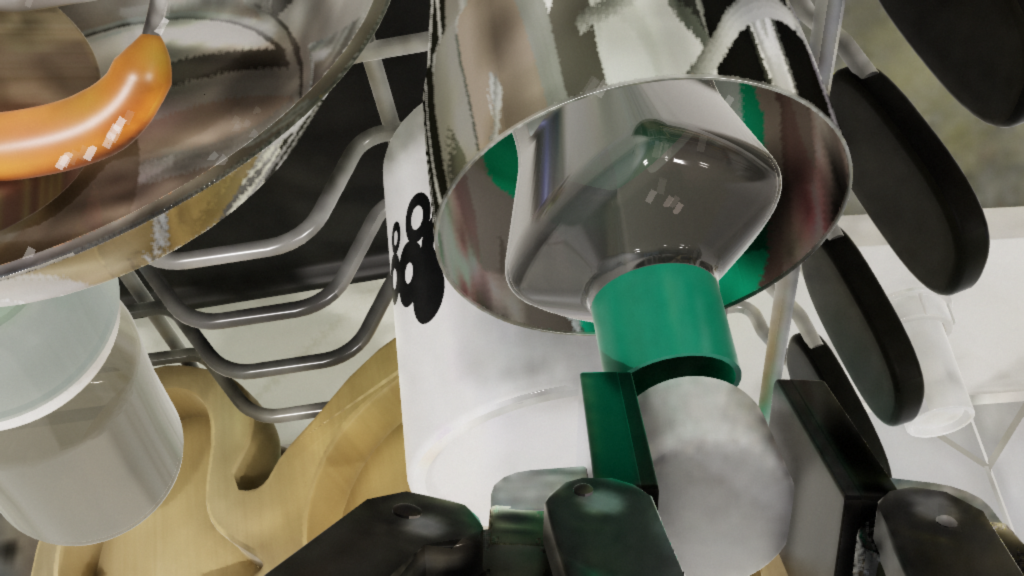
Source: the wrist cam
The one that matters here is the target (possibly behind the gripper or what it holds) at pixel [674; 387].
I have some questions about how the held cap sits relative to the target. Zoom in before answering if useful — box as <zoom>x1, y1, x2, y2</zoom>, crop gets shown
<zoom>460, 236, 800, 576</zoom>
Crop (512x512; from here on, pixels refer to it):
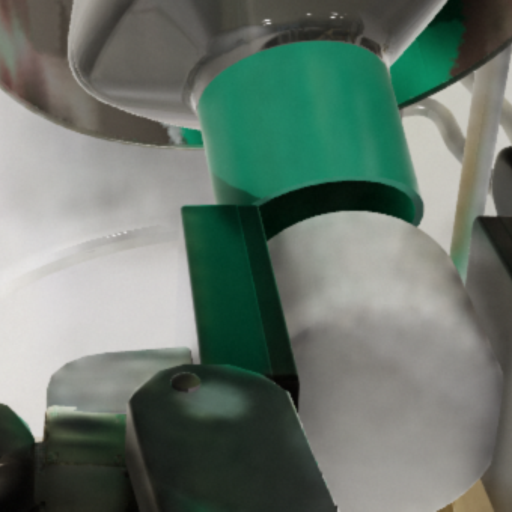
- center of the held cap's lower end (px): [345, 318]
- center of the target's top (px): [323, 228]
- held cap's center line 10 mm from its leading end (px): [363, 372]
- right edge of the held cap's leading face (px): [464, 291]
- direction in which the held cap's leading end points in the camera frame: [-0.02, -0.38, 0.93]
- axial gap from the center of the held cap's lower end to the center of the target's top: 9.1 mm
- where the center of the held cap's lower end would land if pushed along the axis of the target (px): [327, 235]
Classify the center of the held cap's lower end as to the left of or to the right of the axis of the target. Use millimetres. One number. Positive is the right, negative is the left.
0.3
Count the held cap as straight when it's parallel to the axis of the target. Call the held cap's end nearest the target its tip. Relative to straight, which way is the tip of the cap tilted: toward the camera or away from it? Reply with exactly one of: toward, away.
away
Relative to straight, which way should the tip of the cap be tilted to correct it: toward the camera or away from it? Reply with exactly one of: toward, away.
toward
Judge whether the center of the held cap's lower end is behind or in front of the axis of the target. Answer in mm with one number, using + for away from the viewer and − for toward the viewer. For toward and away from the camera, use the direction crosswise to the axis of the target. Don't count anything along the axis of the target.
1.6
